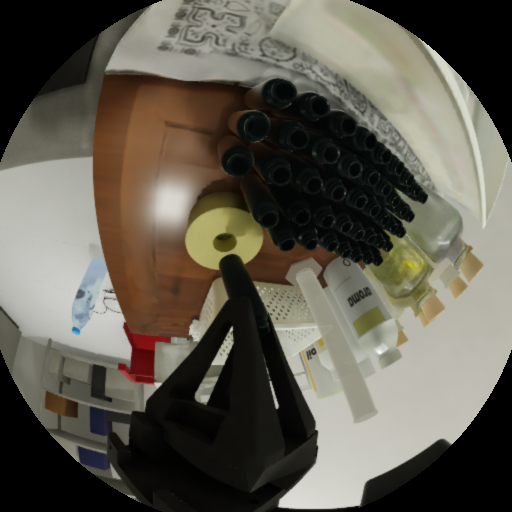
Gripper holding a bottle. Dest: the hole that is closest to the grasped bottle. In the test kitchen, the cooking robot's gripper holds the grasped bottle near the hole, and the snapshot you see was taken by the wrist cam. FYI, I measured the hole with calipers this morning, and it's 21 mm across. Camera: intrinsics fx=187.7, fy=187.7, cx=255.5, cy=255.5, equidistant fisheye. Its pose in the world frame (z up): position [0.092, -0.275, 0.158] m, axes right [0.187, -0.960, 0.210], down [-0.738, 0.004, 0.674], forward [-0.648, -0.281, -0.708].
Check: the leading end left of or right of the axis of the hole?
Right
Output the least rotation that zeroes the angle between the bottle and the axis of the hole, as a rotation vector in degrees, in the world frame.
[-6, -9, 0]
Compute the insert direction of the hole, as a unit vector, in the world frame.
[0.00, 0.00, -1.00]
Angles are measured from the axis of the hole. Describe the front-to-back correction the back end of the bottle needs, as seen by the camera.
Leaning away from the camera
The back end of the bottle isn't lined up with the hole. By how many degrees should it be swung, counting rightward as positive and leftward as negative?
-7°
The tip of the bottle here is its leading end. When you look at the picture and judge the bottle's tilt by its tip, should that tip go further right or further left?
The tip should go further right.
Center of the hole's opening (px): (224, 242)
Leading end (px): (230, 263)
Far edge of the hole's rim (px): (226, 251)
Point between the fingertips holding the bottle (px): (248, 305)
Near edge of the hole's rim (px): (223, 233)
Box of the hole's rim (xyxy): [212, 233, 237, 252]
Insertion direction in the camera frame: [-0.21, -0.67, 0.71]
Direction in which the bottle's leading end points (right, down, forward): [-0.33, -0.54, 0.77]
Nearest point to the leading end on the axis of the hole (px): (228, 264)
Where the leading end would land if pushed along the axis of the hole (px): (227, 242)
